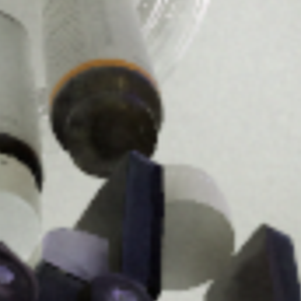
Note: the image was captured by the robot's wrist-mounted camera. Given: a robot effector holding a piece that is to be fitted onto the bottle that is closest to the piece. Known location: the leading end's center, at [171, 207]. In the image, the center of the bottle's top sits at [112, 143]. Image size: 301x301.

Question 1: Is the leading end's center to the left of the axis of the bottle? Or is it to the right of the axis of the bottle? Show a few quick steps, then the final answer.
Leading end at [171, 207], bottle at [112, 143]
Gap along the axis ≈ 14.2 mm
Pushed straight on, it lands at [161, 166]
Its miss has a component of 42.2 px to the right
Scale that way ≈ 4.88 px/mm
Offset = 42.2 / 4.88 = 8.6 mm
Answer: right

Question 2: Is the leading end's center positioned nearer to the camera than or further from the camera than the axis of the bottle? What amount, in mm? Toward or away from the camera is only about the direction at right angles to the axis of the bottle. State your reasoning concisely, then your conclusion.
Leading end at [171, 207], bottle at [112, 143]
Gap along the axis ≈ 14.2 mm
Pushed straight on, it lands at [161, 166]
Its miss has a component of 32.9 px further from the camera
Scale that way ≈ 3.94 px/mm
Offset = 32.9 / 3.94 = 8.4 mm
Answer: 8.4 mm further

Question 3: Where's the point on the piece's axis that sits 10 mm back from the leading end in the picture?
[177, 236]

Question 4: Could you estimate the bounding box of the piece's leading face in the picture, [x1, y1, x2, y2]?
[119, 163, 223, 249]

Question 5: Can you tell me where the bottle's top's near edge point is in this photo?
[103, 106]

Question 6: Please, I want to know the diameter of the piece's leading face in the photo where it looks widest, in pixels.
105

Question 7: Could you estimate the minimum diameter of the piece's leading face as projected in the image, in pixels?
86

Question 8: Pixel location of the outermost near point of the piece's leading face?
[162, 164]

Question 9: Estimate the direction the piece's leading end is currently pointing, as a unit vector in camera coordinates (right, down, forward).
[-0.19, -0.50, 0.85]

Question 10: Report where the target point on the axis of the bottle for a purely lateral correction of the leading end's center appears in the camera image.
[120, 184]
